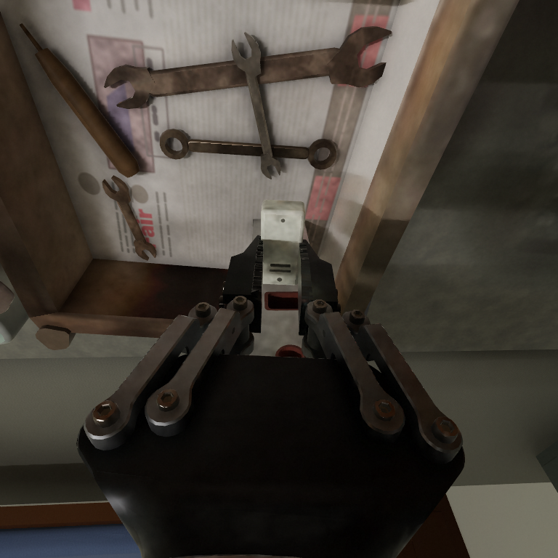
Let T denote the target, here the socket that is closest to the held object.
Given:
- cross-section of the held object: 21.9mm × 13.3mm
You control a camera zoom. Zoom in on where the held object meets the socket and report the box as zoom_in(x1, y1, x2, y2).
zoom_in(170, 130, 380, 340)
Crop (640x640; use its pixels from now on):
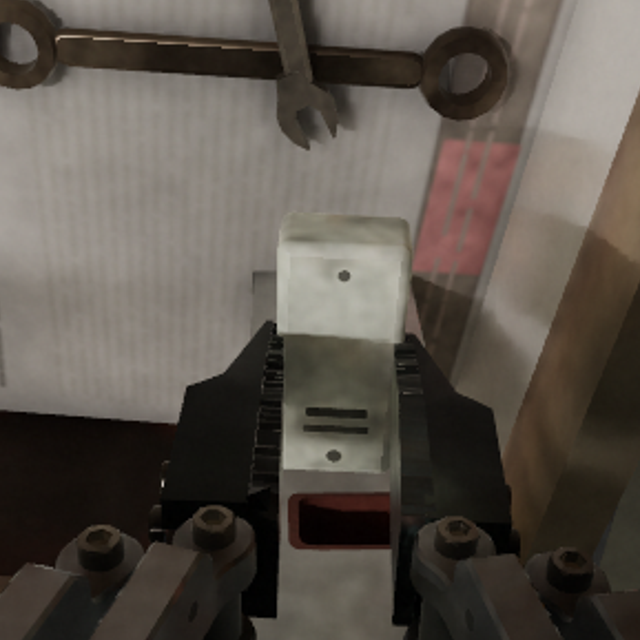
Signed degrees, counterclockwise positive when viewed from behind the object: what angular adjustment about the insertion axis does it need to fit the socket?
+4
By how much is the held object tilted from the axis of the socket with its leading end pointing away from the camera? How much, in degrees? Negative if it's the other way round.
-1
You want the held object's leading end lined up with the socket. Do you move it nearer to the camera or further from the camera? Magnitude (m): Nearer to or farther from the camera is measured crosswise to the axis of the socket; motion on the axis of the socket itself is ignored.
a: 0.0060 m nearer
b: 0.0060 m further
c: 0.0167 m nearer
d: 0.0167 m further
b
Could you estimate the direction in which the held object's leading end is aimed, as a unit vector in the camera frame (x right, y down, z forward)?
[-0.04, 0.77, 0.64]
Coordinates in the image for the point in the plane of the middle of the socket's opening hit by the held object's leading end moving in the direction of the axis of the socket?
(329, 539)
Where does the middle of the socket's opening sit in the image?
(353, 520)
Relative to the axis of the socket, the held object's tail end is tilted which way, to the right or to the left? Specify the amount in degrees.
0°
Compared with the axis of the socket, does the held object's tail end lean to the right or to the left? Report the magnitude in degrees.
0°
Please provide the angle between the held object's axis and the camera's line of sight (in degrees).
50°
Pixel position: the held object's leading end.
(333, 453)
